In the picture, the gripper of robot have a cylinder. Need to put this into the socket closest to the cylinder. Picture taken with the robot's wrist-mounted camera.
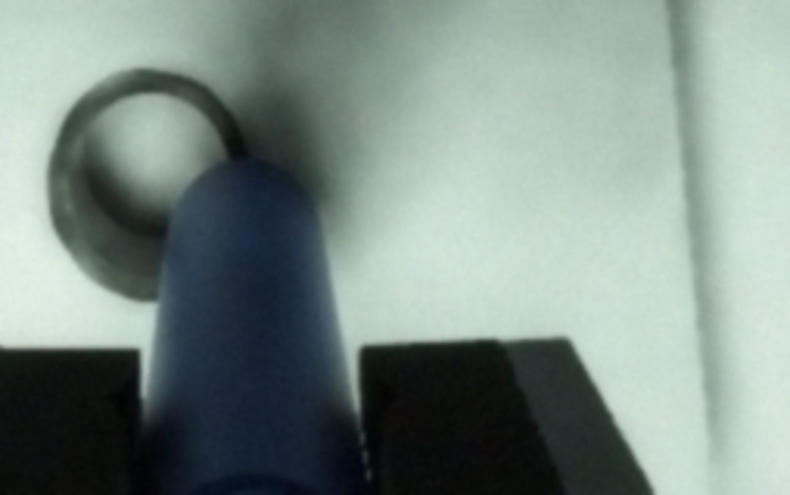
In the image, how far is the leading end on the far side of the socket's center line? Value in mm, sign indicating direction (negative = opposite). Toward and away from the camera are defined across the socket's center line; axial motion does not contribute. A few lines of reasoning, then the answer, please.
Leading end at [245, 244], socket at [150, 183]
Gap along the axis ≈ 1.2 mm
Pushed straight in, it lands at [245, 238]
Its miss has a component of 37.1 px away from the camera
Scale that way ≈ 10.79 px/mm
Offset = 37.1 / 10.79 = 3.4 mm
So: 3.4
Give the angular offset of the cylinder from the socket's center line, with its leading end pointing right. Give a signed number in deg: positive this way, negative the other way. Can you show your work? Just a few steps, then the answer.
Leading end at [245, 244]
30 mm back along its center line: [248, 436]
If it were straight, that would be at [236, 454]
The difference has a component of 10.0 px right
At about 13.74 px/mm, that's 10.0 / 13.74 = 0.7 mm
Its back end leans asin(0.7 / 30) = 1° that way, so its leading end points left
So: -1
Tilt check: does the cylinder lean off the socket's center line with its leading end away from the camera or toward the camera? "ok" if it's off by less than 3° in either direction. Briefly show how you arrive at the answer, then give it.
If it were straight, the cylinder would be seen about 24° from end-on
It's seen about 22° from end-on
Its back end leans 24 - 22 = 2° toward the camera, so its leading end points away from the camera
So: ok
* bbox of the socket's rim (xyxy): [69, 93, 231, 275]
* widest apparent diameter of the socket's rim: 184 px
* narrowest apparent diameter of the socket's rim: 163 px
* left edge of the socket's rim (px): [69, 168]
